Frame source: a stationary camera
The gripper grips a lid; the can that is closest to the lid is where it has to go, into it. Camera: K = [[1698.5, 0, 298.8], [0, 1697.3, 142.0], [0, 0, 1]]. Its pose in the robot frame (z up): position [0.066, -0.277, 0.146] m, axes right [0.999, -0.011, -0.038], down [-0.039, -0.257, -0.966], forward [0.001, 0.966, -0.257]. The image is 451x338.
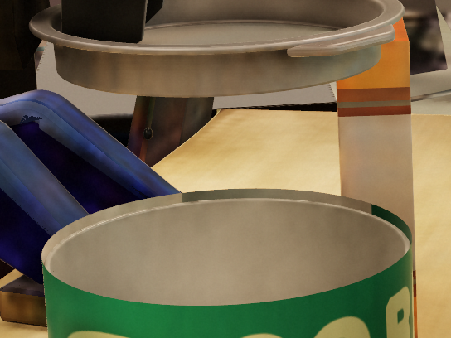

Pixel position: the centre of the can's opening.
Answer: [228, 251]

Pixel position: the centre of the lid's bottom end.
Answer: [218, 61]

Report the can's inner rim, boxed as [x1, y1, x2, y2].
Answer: [51, 199, 404, 313]

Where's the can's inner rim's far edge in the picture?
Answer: [225, 200]

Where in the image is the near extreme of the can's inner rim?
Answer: [231, 313]

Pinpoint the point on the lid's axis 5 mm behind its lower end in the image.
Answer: [217, 33]

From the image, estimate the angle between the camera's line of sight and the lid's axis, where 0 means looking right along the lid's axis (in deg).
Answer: 78.6°

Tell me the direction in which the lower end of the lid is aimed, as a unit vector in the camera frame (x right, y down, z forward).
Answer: [0.03, 0.97, 0.25]

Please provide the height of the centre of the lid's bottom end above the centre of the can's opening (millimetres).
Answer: 33.3 mm

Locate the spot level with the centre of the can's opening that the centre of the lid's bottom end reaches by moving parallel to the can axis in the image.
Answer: [227, 242]

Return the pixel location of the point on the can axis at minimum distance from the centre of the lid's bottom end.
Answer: [218, 67]

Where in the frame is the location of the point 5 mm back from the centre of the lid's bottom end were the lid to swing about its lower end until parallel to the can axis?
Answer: [217, 33]

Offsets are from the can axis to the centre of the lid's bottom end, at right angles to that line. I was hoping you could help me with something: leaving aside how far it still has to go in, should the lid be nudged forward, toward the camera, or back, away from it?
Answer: forward

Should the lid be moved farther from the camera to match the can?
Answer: No

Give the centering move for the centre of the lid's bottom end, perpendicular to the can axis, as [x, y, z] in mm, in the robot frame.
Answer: [0.2, -4.9, 0.0]

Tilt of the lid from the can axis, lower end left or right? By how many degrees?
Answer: Left, 0.5°

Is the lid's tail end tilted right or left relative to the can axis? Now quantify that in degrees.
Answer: Right, 0.5°

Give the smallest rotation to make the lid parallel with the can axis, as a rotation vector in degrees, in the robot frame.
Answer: [1, 0, 0]

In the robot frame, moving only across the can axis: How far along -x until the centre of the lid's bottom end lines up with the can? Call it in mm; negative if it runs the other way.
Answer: -0.2

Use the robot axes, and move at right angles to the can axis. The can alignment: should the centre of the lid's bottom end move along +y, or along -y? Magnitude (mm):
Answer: -y, 4.9 mm
